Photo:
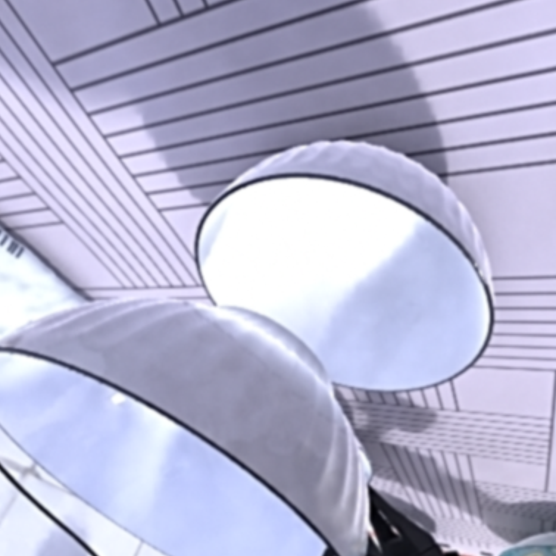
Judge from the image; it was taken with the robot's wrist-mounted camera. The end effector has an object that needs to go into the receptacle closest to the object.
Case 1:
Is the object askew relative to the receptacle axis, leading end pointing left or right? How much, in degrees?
right, 10 degrees
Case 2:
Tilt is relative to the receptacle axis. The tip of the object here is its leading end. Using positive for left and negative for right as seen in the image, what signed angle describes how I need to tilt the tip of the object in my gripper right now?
10°
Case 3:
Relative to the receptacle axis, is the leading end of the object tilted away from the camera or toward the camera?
away
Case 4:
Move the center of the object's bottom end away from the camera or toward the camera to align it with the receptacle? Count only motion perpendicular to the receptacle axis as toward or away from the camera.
away
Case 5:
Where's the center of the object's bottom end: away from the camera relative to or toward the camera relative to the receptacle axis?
toward
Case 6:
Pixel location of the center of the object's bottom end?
(260, 372)
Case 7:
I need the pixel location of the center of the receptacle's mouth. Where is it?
(336, 310)
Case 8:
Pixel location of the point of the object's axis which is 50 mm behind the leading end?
(173, 493)
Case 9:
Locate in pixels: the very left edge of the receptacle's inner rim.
(197, 250)
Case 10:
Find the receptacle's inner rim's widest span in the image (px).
303 px
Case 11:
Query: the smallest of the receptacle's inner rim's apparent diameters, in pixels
191 px
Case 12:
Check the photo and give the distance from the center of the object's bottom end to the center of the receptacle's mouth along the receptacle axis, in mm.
40.8 mm
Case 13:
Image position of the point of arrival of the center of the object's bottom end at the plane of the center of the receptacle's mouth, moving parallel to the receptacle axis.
(299, 281)
